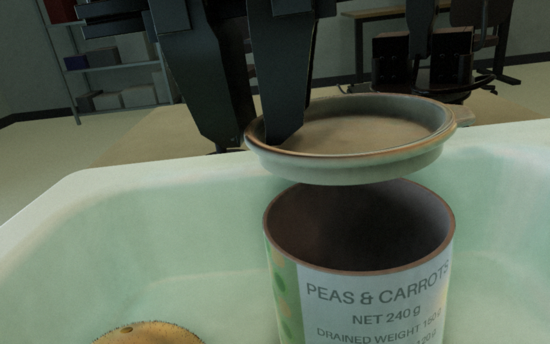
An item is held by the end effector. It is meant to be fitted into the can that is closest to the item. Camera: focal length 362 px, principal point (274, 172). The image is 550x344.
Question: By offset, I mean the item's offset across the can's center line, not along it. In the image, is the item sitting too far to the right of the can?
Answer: No
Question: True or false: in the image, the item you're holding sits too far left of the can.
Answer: True
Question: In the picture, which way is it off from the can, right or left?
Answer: left
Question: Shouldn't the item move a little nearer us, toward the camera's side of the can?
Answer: Yes
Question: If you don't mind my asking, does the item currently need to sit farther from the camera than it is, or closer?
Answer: closer
